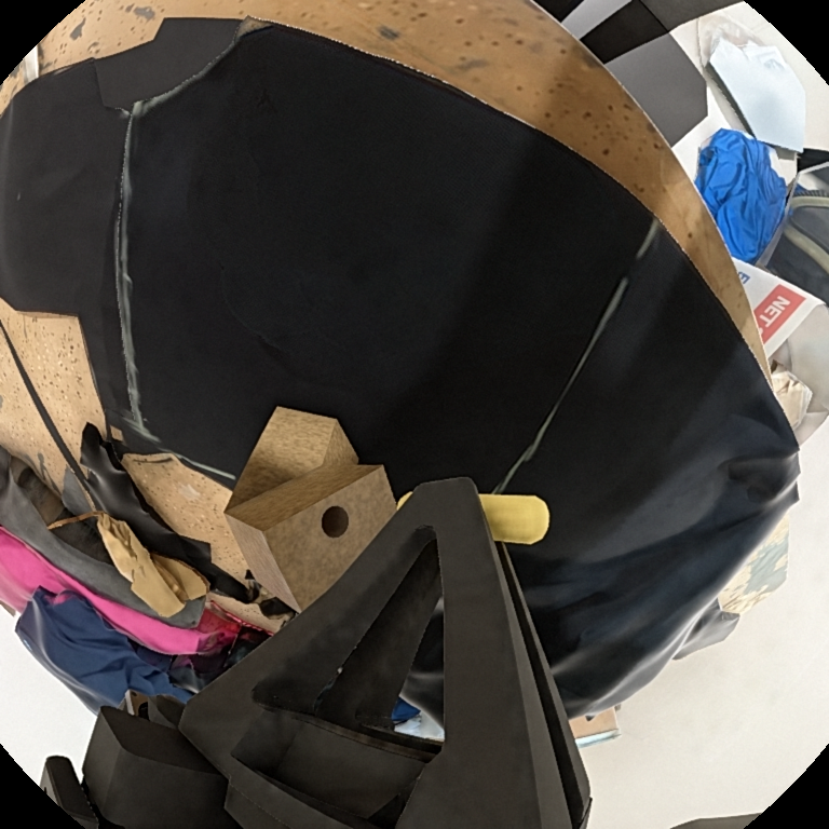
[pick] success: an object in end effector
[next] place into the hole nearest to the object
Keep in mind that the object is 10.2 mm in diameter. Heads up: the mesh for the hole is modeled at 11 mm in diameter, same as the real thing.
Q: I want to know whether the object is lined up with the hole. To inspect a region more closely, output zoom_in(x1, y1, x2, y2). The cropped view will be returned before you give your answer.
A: zoom_in(260, 390, 560, 690)
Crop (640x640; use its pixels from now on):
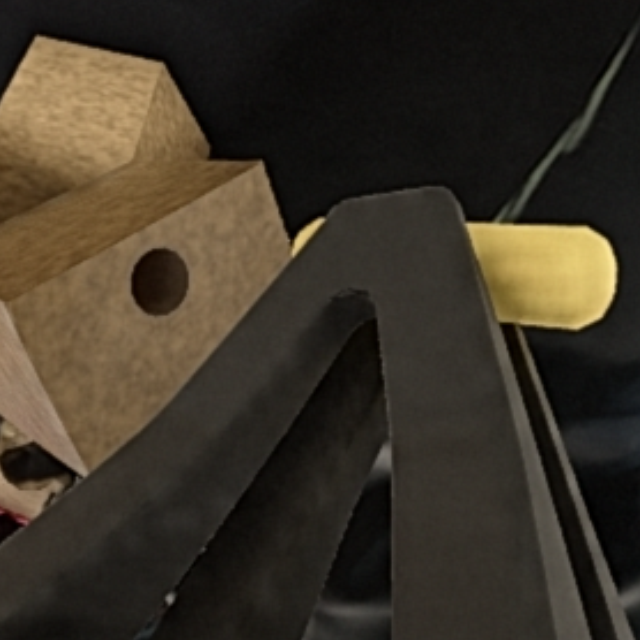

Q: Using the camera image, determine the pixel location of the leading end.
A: x=306, y=254

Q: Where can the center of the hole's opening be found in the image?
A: x=160, y=282

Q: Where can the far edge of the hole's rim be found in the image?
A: x=188, y=286

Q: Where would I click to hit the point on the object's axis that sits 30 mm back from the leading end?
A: x=526, y=274

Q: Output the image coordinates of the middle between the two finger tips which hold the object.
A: x=416, y=226

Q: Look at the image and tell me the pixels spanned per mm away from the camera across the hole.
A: 5.3

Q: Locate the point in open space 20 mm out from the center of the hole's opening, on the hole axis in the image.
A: x=238, y=299

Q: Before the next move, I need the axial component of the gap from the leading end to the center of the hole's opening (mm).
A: 32.5 mm

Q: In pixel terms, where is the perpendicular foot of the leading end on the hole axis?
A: x=300, y=312

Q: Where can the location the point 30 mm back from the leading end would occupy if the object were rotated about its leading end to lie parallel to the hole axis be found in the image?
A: x=510, y=273

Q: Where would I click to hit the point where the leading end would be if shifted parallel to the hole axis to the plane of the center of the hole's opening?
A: x=165, y=235

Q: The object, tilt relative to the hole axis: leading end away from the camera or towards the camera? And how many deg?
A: Towards, 6.9°

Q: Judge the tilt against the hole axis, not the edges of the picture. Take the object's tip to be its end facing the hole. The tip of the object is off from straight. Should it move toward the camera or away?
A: away
